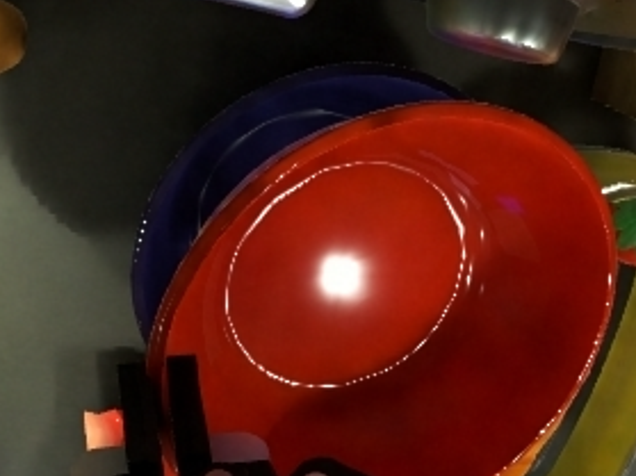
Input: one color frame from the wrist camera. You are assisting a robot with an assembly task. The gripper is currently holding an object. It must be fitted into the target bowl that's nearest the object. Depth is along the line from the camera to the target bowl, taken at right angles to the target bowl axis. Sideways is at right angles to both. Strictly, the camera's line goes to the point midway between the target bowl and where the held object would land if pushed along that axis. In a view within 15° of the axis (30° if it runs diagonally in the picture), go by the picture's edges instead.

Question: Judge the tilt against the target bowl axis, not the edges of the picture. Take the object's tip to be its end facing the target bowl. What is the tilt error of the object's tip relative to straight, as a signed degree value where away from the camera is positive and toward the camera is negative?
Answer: +2°

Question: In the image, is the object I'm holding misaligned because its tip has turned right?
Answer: No

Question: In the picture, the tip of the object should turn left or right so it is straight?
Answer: right
